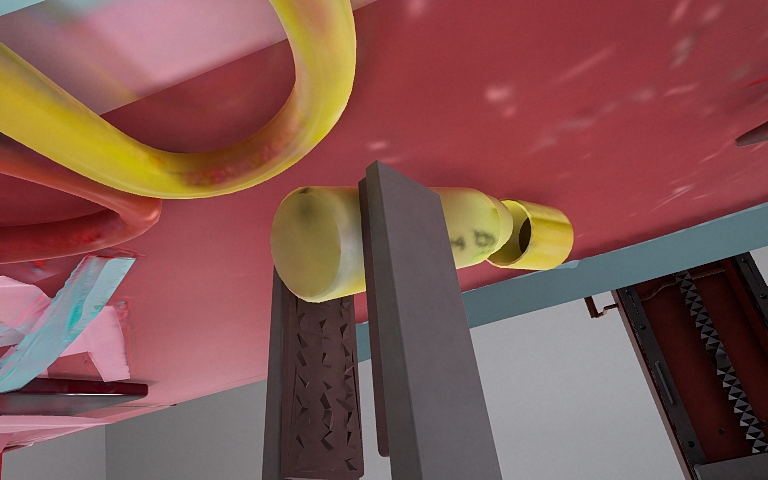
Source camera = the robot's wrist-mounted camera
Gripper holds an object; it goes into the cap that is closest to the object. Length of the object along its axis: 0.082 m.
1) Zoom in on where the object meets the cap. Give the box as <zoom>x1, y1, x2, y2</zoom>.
<zoom>390, 160, 530, 300</zoom>
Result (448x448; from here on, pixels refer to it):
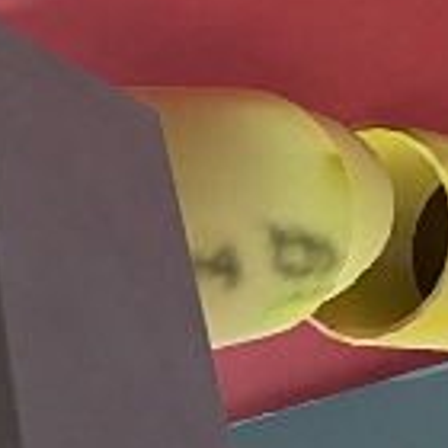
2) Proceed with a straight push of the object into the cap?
No. Swing the object's tail end 7° up in the image and 12° away from the camera, pivoting on its leading end. Shift the object 2 mm down in the image and 1 mm toward the camera. Then guide it straight in.
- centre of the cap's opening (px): (366, 232)
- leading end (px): (316, 204)
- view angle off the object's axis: 27°
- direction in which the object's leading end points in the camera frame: [0.63, -0.08, 0.78]
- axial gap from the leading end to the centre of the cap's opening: 8 mm
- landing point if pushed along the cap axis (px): (365, 211)
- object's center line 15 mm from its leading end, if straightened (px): (221, 189)
